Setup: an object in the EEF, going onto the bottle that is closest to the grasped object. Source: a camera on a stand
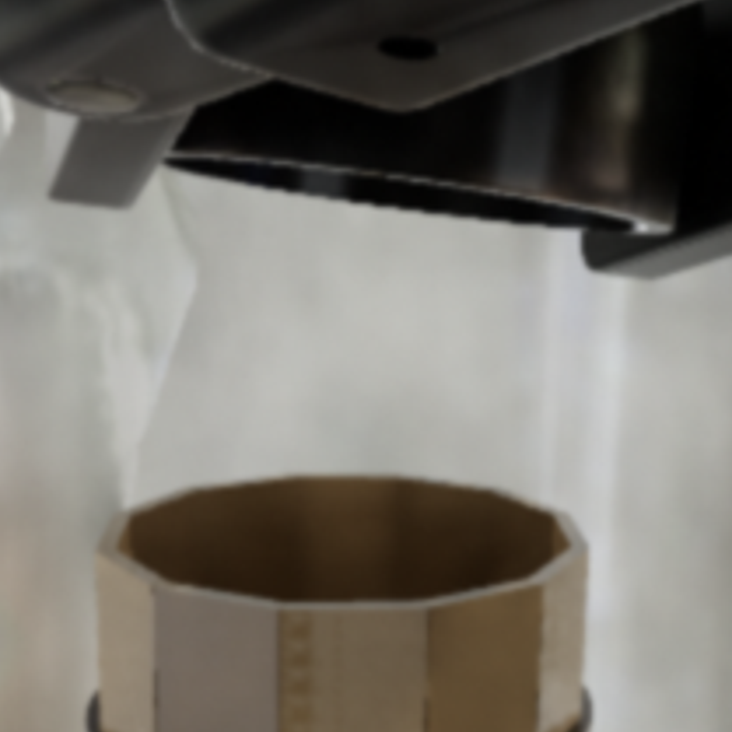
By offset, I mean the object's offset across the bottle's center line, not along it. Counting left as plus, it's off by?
-4.2 mm

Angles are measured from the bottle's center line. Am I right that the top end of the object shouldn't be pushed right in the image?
Yes

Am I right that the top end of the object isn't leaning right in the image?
No

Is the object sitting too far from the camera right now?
Yes

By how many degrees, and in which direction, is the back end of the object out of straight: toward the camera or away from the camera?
7°, away from the camera
